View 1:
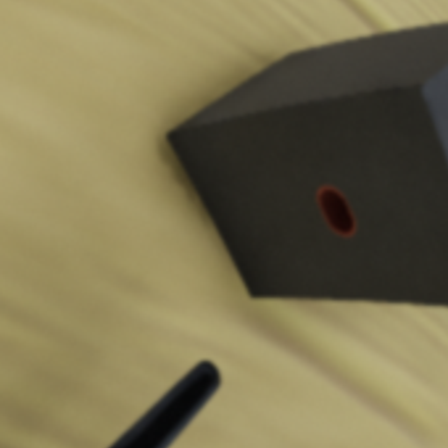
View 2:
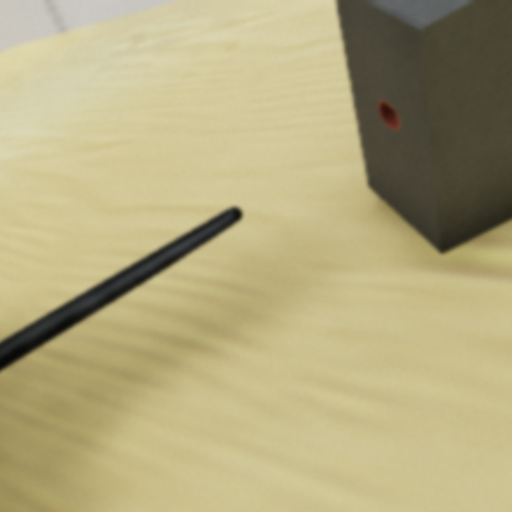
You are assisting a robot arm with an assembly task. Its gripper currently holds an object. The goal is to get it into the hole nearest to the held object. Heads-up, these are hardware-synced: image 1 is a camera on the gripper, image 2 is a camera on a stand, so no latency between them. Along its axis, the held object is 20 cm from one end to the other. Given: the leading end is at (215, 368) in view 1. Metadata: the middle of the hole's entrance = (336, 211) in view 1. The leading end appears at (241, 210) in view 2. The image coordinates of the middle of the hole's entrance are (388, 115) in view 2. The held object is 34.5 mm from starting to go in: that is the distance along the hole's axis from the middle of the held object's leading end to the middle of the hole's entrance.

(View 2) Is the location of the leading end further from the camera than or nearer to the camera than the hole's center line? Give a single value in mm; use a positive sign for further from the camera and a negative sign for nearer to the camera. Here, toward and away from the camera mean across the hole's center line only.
-3
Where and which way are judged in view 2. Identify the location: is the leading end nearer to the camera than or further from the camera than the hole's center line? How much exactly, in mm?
Nearer, 3 mm
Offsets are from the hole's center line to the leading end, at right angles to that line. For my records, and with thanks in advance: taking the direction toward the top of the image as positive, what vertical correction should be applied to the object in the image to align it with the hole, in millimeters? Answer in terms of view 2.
+3 mm
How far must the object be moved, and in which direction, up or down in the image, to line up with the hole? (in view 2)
3 mm up
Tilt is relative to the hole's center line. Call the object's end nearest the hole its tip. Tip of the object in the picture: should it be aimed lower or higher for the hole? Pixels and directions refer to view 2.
lower
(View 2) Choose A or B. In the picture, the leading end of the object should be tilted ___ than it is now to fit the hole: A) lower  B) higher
A
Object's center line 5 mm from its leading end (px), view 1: (191, 393)
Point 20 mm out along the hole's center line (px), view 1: (266, 279)
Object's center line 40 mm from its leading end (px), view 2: (70, 312)
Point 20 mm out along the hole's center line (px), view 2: (297, 163)
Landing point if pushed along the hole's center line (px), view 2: (400, 126)
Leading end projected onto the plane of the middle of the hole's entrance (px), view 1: (343, 237)
